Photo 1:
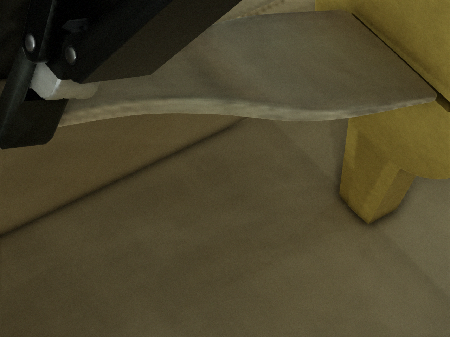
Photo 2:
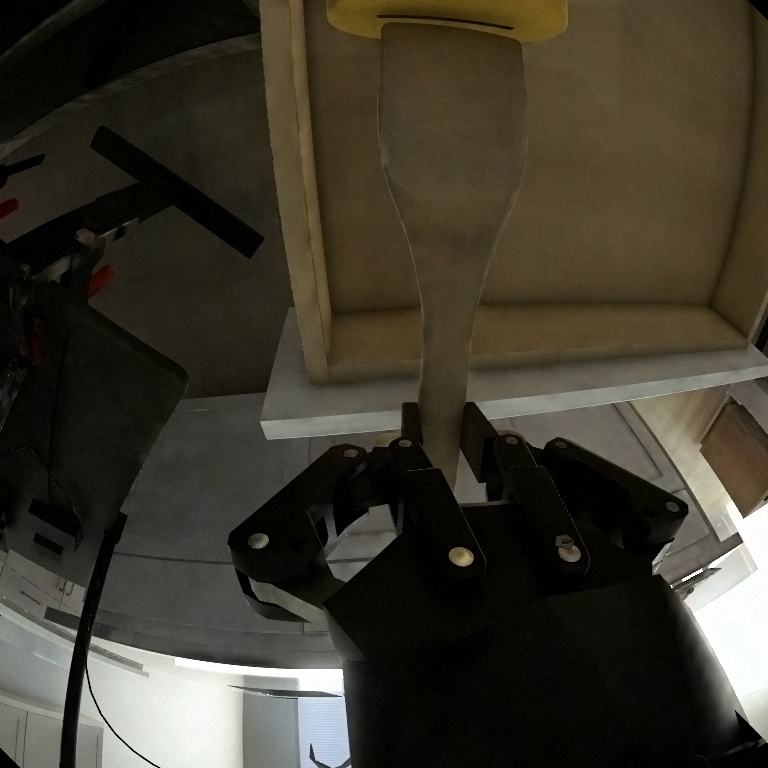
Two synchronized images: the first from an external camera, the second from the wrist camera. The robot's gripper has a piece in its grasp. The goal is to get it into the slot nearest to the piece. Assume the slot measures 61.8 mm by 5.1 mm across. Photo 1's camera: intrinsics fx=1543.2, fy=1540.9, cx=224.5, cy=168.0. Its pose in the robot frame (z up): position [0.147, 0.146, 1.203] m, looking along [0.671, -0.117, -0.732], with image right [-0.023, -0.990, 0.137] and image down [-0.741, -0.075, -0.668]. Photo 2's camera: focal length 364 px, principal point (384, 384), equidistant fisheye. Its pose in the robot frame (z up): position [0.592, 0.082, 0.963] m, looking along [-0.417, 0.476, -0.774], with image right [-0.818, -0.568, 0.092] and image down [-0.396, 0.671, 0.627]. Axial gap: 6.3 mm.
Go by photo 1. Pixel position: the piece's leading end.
(392, 53)
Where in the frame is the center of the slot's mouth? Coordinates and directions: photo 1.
(398, 61)
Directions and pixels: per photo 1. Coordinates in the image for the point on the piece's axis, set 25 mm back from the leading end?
(347, 59)
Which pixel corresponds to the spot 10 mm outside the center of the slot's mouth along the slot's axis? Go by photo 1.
(380, 69)
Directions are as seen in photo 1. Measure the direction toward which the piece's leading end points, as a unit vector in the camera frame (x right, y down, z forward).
[0.76, -0.14, 0.64]
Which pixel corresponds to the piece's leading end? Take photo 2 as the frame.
(453, 27)
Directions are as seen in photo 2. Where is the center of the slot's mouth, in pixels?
(447, 19)
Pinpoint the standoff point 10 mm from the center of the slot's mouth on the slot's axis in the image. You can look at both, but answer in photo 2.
(448, 38)
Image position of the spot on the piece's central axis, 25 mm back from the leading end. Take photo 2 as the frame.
(454, 73)
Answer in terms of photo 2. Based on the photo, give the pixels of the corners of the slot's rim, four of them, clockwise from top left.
(376, 14), (515, 27), (511, 30), (375, 18)
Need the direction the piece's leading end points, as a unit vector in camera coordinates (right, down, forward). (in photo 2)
[0.01, -0.92, -0.40]
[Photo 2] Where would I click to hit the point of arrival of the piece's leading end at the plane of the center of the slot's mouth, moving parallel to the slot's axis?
(453, 14)
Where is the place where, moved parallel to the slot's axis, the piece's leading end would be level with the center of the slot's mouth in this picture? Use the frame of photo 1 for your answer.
(403, 47)
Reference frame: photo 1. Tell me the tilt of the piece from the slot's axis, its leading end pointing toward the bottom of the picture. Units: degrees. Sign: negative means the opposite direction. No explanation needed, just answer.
+12
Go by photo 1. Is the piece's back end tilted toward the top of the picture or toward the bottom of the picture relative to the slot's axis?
Up
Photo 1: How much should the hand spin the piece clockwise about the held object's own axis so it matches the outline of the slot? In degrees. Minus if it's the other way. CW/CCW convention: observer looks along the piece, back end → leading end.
+3
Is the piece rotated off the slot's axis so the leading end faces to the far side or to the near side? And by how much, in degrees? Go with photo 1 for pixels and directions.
11° to the far side
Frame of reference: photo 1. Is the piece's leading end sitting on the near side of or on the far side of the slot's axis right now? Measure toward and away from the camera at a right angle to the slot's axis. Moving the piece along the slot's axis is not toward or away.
Near side
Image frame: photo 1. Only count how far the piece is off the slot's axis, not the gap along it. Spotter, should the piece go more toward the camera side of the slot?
No
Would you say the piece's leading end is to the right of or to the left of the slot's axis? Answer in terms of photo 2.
Right
